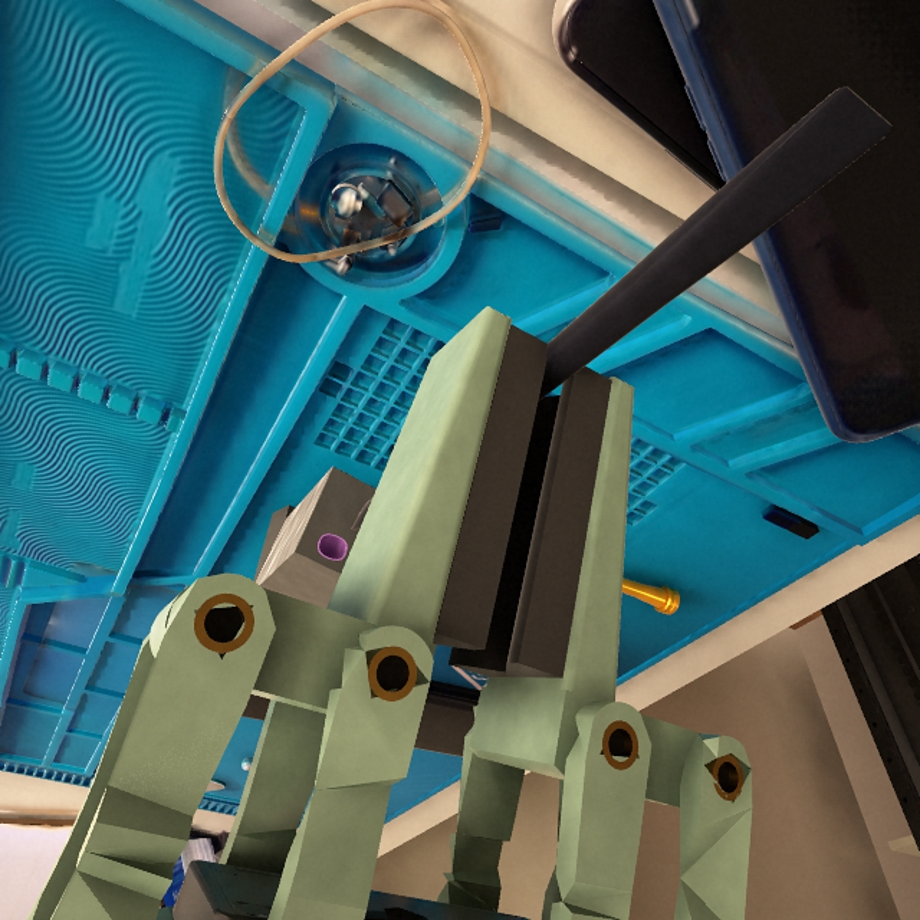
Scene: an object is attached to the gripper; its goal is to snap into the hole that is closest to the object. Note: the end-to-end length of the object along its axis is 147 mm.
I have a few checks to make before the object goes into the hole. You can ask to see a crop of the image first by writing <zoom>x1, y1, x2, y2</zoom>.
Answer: <zoom>250, 490, 400, 640</zoom>
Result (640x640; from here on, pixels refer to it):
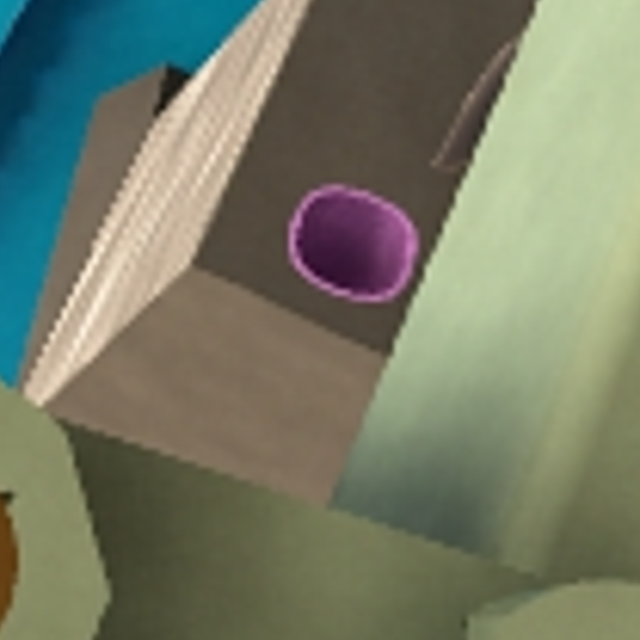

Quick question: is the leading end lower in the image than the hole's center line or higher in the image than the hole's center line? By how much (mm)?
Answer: 5.3 mm lower

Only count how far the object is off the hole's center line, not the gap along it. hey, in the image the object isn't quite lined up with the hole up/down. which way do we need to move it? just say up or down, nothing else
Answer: up

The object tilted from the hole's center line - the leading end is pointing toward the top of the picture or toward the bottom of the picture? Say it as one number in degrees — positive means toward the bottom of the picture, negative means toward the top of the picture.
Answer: -1

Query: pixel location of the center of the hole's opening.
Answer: [353, 243]

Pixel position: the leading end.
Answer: [438, 168]

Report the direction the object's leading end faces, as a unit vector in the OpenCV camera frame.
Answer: [-0.48, 0.37, 0.79]

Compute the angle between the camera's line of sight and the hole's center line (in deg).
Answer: 26

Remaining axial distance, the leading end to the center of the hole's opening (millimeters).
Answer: 31.3 mm

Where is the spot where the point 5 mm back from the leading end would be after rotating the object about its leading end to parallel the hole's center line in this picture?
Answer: [467, 144]

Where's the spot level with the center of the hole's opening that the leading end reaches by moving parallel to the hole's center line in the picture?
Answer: [281, 302]
